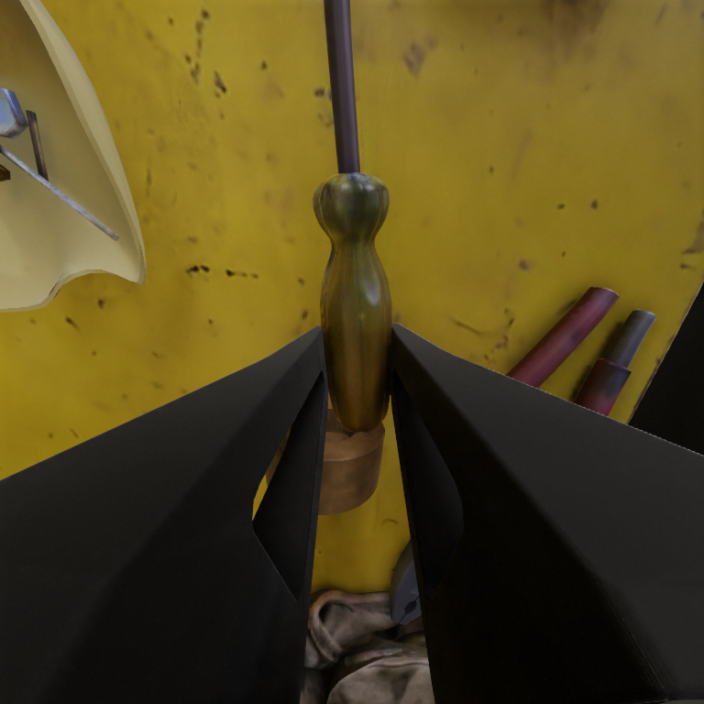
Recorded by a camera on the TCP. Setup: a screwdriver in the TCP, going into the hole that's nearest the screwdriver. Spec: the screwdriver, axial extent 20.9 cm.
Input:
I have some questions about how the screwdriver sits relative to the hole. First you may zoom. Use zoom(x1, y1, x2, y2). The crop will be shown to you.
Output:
zoom(200, 200, 520, 520)
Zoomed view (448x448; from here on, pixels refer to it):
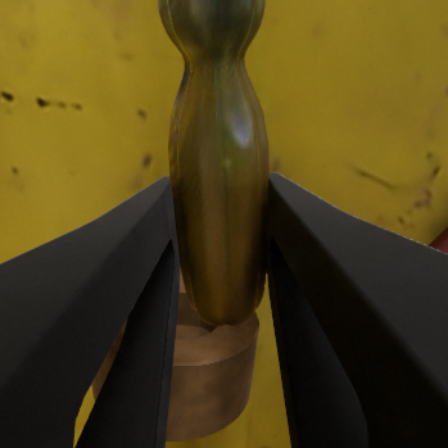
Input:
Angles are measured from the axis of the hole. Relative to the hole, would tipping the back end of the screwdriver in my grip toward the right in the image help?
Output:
Yes
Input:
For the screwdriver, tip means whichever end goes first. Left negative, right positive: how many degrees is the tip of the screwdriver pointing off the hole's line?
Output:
8.8°
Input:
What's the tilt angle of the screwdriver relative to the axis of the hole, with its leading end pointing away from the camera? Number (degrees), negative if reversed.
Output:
+10.3
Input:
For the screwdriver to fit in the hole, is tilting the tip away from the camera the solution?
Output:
No
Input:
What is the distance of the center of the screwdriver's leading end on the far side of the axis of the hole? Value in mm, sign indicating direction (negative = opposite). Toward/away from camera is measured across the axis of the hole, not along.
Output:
-2
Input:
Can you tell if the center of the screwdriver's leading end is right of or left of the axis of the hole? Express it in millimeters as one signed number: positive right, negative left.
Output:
+12
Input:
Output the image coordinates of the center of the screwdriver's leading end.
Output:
[226, 311]
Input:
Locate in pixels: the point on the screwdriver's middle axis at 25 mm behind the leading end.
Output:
[220, 220]
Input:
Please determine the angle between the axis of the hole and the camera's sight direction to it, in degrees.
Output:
59.9°
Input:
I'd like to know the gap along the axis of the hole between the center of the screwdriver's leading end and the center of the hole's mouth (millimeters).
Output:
2 mm
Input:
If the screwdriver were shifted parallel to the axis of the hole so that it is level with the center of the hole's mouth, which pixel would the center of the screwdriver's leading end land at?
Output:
[225, 320]
